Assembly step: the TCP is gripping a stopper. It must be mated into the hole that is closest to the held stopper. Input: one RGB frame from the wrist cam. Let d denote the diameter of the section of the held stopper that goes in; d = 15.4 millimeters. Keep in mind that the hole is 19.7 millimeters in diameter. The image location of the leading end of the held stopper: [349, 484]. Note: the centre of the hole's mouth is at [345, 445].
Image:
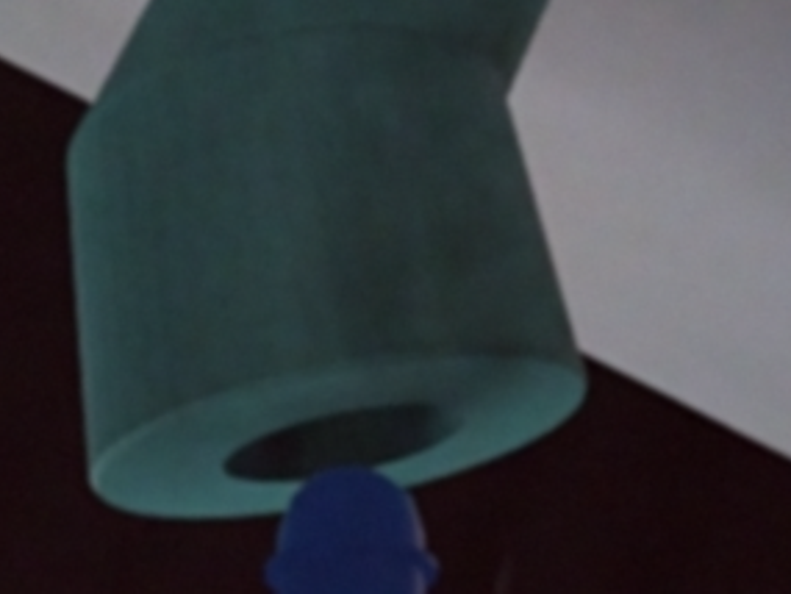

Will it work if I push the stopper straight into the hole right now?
Not yet. Swing the stopper's tail end 9.0 deg to the right and 10.1 deg away from the viewer, pivoting on its leading end. Then push it straight in.
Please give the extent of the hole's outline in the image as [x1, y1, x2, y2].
[222, 403, 466, 483]
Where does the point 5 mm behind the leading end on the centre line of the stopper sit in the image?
[350, 551]
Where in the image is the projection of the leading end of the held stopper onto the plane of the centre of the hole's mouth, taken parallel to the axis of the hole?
[342, 445]
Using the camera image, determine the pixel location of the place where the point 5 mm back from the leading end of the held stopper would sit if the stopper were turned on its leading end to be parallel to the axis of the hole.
[361, 552]
